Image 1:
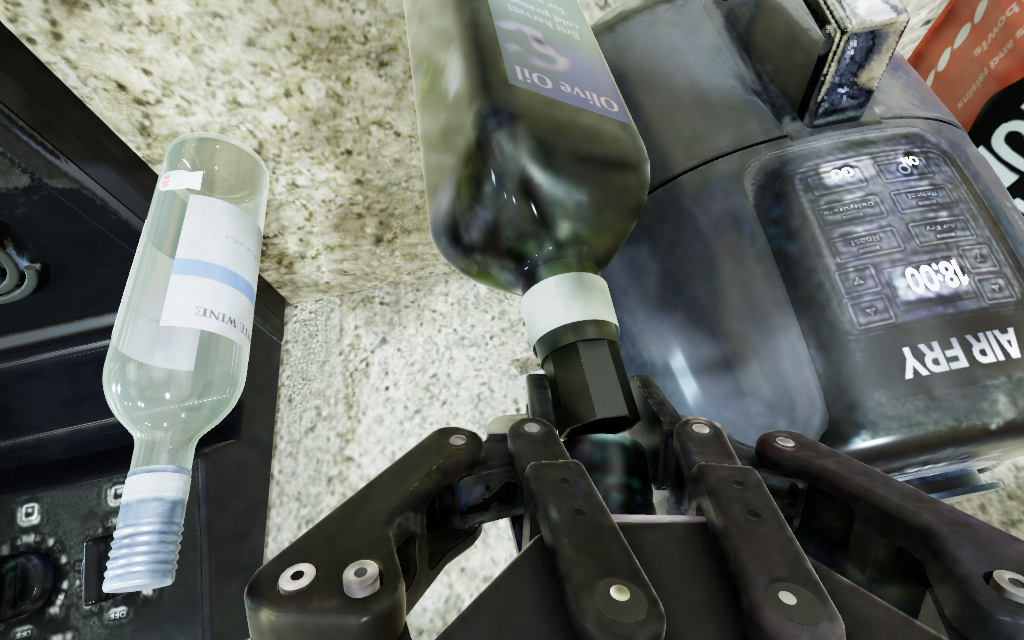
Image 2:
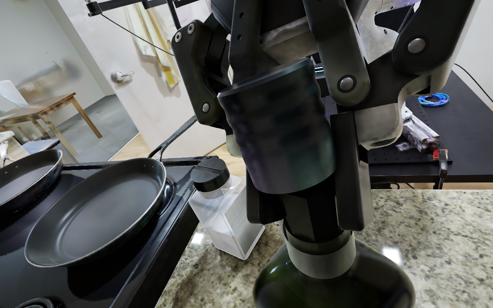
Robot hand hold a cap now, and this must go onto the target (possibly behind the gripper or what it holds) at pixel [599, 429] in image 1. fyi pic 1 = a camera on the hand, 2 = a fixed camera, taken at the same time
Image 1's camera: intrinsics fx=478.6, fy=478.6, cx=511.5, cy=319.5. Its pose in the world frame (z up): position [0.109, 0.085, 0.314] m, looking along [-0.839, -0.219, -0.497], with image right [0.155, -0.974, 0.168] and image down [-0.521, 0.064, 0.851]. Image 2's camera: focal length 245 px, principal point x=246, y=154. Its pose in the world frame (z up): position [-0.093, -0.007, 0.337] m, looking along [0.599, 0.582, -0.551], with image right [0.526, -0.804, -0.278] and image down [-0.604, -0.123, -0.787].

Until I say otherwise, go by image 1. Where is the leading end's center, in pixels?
x=595, y=456
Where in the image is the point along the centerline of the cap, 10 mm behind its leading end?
x=598, y=488
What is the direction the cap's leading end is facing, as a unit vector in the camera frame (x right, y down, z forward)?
[0.01, -0.76, 0.65]
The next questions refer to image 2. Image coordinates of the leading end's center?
x=293, y=168
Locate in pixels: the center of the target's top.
x=306, y=173
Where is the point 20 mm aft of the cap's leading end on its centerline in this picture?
x=276, y=116
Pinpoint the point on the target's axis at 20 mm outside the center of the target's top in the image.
x=297, y=129
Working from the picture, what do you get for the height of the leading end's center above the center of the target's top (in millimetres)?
6.8 mm
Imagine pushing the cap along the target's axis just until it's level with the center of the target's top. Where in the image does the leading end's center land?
x=296, y=182
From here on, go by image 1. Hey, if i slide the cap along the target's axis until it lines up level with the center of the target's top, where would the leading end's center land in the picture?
x=590, y=435
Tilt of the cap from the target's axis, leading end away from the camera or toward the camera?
away
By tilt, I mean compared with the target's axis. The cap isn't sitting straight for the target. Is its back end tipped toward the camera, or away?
Toward
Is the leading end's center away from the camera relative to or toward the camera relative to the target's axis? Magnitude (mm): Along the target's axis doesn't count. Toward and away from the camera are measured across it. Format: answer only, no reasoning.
away, 4.4 mm
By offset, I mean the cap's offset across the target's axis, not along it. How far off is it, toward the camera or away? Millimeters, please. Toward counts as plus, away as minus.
-4.4 mm
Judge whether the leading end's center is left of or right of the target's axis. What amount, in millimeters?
left, 3.4 mm
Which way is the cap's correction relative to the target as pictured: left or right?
Right
